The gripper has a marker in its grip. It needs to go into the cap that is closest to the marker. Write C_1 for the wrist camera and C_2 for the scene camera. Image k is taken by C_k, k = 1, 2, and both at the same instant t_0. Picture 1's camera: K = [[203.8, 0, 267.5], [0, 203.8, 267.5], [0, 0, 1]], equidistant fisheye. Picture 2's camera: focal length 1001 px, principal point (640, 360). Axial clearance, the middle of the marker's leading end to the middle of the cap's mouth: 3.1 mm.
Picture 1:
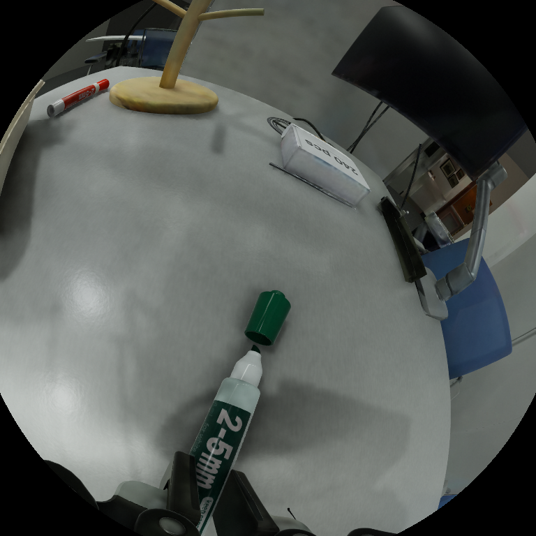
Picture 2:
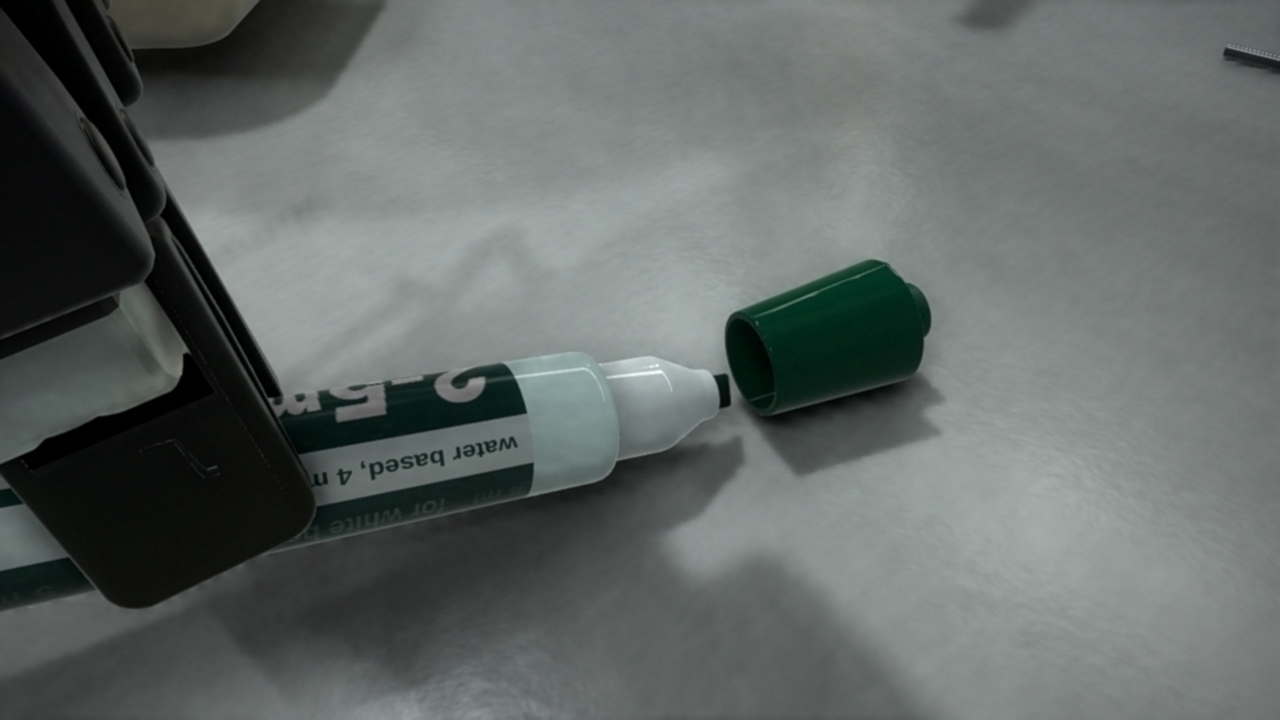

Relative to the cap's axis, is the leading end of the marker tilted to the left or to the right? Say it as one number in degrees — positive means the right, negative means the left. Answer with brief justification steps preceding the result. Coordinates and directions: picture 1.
Leading end at (255, 345)
50 mm back along its center line: (216, 441)
If it were straight, that would be at (212, 437)
The difference has a component of 5.4 px to the right
At about 2.43 px/mm, that's 5.4 / 2.43 = 2.2 mm
Its tail end leans asin(2.2 / 50) = 3° that way, so its leading end points to the left
So: -3
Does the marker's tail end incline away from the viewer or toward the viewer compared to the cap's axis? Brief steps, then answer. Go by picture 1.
If it were straight, the marker would be seen about 72° from end-on
It's seen about 63° from end-on
Its tail end leans 72 - 63 = 9° toward the viewer, so its leading end points away from the viewer
So: toward
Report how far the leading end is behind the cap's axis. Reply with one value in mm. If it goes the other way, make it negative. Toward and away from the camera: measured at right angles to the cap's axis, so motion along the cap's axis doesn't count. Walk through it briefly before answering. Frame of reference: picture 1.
Picture 1: leading end at (255, 345), cap at (258, 338)
Picture 2: leading end at (733, 387), cap at (749, 364)
Let g be the gap along the axis, d the offset away from picture 1's camera, and s the offset to the right in picture 1
s ≈ 0.1 mm
In picture 1 it looks 3.8 mm out along the axis: 0.94 g + 0.34 d = 3.8
In picture 2 it looks 2.4 mm across the axis (down is positive): 0.91 d + 0.43 s = 2.4
Solving: g = 3.1 mm, d = 2.6 mm
So: 2.6
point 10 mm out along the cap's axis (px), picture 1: (250, 356)
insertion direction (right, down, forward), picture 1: [0.36, -0.69, 0.63]
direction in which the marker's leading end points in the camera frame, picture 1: [0.28, -0.60, 0.75]
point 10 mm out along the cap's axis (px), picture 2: (687, 384)
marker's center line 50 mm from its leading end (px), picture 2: (377, 453)
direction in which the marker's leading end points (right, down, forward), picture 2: [0.90, -0.15, 0.40]
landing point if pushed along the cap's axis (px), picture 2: (752, 381)
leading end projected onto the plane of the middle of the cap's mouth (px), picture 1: (258, 340)
